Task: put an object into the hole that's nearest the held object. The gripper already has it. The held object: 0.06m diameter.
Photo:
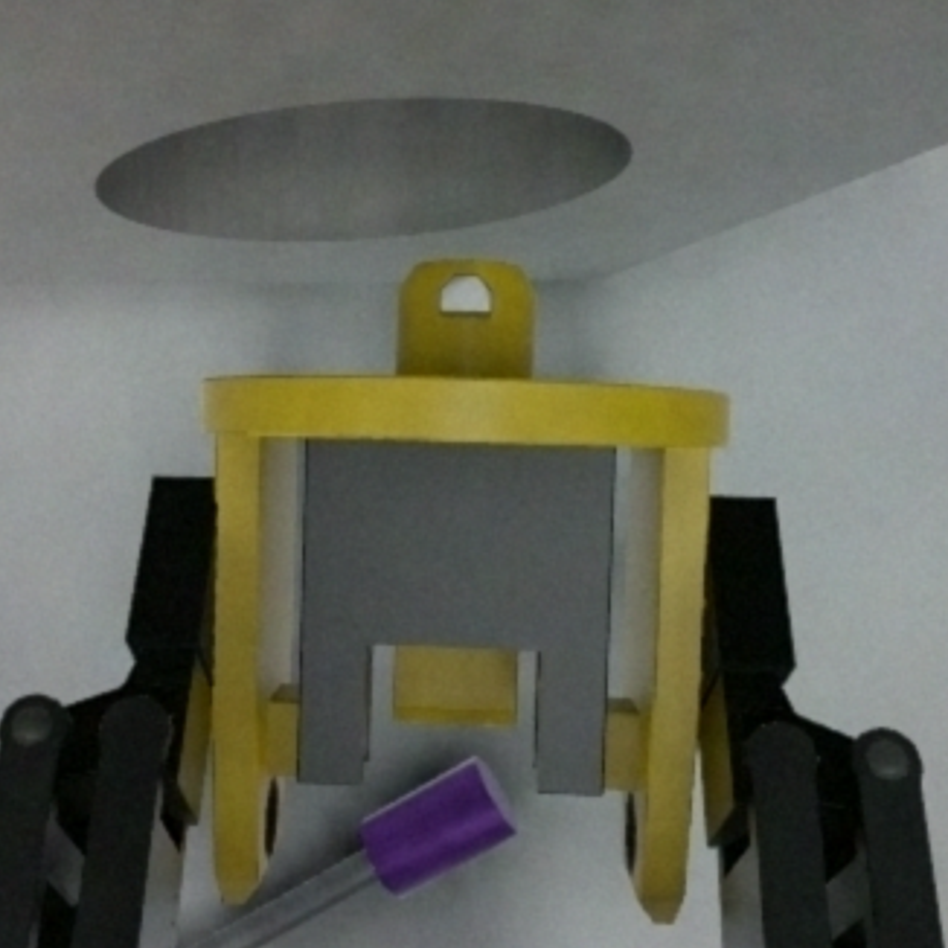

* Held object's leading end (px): x=467, y=267
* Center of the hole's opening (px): x=365, y=183
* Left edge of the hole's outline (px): x=103, y=205
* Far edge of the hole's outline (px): x=377, y=238
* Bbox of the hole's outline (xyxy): [95, 98, 632, 241]
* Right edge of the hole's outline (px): x=630, y=162
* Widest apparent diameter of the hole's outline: 538 px
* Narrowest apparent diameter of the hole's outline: 139 px
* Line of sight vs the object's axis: 82.5°
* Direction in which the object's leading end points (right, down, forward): [0.03, -1.00, -0.04]
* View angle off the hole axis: 75.7°
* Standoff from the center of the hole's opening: 11.0 mm
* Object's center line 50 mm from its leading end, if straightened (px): x=501, y=701
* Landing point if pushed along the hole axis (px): x=460, y=171
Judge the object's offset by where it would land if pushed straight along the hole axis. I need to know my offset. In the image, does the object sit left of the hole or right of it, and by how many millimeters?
Right of it, 11.1 mm
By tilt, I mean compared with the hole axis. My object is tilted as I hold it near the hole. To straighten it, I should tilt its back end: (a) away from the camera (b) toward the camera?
b
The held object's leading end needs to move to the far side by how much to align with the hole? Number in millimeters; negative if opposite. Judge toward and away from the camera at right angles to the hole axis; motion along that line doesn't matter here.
1.9
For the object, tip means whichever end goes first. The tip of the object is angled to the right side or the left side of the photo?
It is angled to the right side.
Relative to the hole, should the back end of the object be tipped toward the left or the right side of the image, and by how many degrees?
Toward the right side, 6.1 degrees
